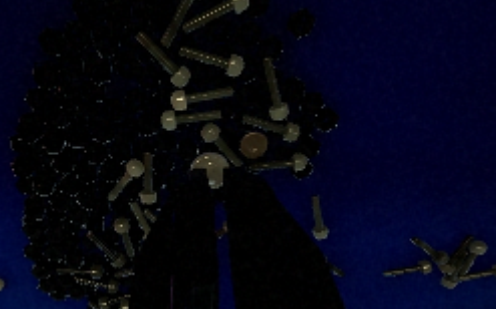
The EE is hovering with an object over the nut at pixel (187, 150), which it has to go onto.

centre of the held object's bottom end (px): (209, 169)
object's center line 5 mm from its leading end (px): (210, 178)
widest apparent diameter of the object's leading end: 39 px
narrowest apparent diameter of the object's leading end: 34 px
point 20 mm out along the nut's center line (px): (189, 176)
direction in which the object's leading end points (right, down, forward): [-0.02, -0.59, 0.81]
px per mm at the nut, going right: 2.7
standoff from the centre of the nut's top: 25.7 mm
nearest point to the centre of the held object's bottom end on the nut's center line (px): (190, 184)
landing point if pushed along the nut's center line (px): (203, 137)
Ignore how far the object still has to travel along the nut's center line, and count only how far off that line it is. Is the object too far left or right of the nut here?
right
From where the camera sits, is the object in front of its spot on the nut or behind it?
in front
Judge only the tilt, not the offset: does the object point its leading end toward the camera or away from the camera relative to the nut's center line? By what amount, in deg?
Hard to tell from this view: probably between 23 deg toward and 9 deg away. I'd look again from closer, or from another side.
